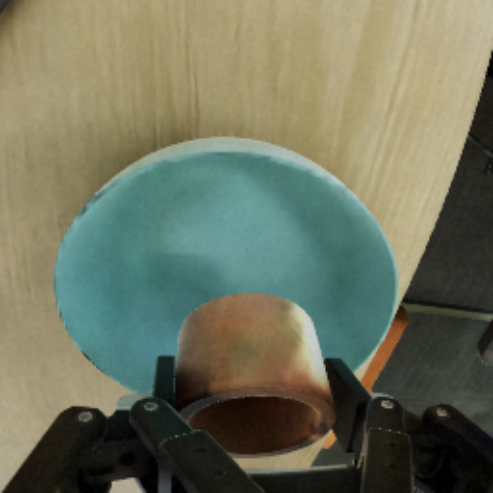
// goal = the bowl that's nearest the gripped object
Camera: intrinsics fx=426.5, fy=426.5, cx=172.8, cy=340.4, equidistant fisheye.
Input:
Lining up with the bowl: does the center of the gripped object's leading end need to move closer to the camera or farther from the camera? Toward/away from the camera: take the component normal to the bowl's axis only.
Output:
Farther
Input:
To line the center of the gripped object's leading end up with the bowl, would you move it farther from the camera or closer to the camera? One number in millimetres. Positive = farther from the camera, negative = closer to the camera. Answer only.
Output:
+10
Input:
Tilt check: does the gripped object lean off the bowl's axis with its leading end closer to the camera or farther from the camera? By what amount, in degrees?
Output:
5.8° closer
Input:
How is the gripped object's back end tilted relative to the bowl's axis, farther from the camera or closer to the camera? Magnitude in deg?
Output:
5.8° farther
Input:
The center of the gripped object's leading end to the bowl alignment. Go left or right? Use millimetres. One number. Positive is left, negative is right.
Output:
+9
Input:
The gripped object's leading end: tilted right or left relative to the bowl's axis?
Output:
Left
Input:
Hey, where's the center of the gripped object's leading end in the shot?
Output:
x=246, y=336
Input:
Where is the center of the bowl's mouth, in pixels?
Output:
x=226, y=318
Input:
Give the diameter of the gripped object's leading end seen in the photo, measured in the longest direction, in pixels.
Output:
134
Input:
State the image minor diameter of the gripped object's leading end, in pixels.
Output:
81
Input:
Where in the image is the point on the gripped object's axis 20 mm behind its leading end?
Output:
x=249, y=375
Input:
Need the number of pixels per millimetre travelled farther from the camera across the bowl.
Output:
1.5
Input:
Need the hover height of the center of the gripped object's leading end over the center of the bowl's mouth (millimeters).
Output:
22
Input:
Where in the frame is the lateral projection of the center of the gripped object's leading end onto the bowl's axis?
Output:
x=225, y=352
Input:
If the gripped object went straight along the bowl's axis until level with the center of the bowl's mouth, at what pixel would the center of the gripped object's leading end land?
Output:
x=245, y=301
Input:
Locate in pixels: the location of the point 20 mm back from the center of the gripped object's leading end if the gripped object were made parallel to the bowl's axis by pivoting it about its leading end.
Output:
x=247, y=372
